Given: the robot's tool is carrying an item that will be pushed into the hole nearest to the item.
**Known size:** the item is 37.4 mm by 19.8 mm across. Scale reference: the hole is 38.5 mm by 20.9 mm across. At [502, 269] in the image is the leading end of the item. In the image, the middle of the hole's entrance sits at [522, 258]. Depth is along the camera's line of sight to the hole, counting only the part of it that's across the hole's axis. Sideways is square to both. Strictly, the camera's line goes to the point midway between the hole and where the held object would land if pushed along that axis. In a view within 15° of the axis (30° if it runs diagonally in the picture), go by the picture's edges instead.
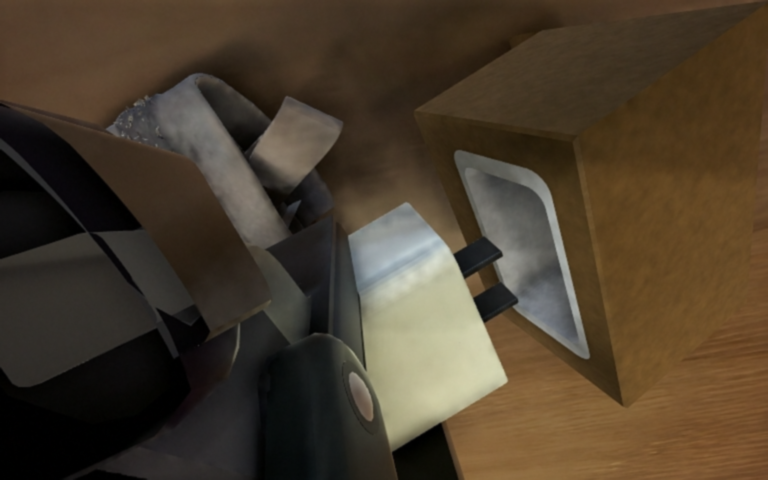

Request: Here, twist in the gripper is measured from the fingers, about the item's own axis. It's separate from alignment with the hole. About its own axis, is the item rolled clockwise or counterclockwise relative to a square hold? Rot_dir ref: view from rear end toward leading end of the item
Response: clockwise

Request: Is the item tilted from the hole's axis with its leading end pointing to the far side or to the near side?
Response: near side

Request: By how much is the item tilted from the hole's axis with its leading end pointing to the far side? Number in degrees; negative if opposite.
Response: -6.4

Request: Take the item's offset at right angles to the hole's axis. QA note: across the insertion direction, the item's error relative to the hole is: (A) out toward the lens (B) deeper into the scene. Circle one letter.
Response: A

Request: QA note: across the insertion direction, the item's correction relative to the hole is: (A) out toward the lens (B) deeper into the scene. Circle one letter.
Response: B

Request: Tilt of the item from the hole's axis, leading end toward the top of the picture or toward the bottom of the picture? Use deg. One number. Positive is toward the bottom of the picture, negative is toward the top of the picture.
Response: 5.7

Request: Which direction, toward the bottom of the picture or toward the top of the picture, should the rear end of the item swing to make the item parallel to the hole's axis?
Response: down
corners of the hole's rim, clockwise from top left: [460, 164], [541, 190], [581, 349], [510, 299]
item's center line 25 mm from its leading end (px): [387, 337]
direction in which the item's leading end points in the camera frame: [0.86, -0.51, 0.04]
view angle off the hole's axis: 66.4 degrees
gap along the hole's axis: 5.5 mm
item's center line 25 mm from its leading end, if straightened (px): [394, 349]
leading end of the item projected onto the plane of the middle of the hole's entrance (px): [524, 253]
